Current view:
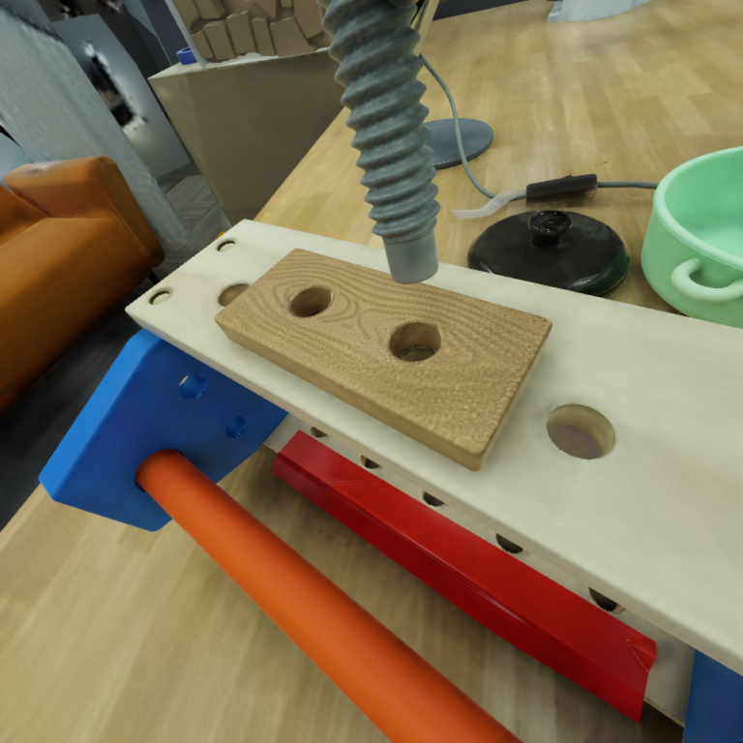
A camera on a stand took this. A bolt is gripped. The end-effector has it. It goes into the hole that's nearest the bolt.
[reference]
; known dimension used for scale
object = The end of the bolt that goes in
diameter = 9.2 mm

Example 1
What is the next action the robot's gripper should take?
Tilt the bolt's rear end 4° right and 13° towards the camera, pivoting on its bottom. Move the bolt 1.6 mm left and 7.3 mm away from the camera. Then push it straight in.
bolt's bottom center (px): x=415, y=274
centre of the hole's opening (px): x=414, y=339
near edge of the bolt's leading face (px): x=416, y=284
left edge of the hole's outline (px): x=388, y=343
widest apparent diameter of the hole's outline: 53 px
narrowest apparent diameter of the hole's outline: 39 px
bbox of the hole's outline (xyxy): [388, 321, 441, 360]
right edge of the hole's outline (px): x=441, y=336
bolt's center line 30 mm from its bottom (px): x=374, y=48
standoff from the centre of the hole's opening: 25.2 mm
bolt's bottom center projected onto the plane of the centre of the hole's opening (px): x=424, y=361
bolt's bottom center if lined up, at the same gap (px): x=403, y=251
